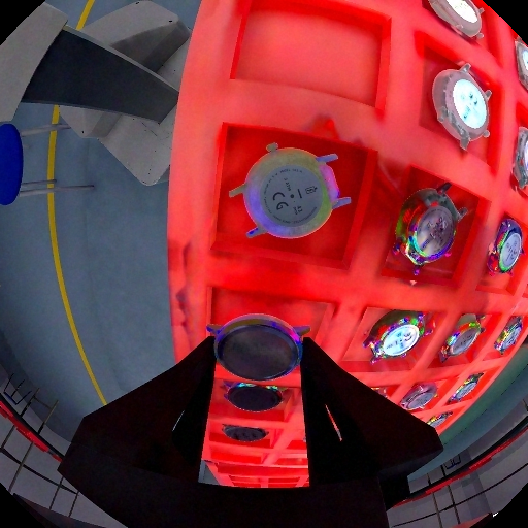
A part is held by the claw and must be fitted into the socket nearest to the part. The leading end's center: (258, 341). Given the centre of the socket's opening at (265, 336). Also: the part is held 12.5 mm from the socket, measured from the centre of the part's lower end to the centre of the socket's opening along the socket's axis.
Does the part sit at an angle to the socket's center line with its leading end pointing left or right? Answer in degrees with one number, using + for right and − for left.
0
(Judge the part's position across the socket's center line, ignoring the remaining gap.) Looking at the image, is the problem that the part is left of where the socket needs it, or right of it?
It's left of it.
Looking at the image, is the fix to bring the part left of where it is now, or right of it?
The fix is to bring it right.
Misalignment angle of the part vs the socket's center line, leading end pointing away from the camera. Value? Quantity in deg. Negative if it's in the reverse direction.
1
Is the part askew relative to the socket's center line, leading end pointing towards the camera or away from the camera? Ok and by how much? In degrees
away, 1°
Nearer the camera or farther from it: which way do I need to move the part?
Farther from it.
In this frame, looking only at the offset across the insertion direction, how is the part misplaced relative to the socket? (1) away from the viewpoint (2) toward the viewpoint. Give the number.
2
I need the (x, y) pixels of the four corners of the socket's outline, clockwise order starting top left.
(206, 285), (337, 303), (309, 371), (206, 359)
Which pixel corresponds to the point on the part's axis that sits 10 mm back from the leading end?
(257, 355)
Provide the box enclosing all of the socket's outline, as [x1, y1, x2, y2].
[206, 285, 337, 371]
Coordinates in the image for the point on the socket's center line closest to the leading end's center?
(264, 351)
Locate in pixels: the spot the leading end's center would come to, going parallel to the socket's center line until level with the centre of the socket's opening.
(260, 325)
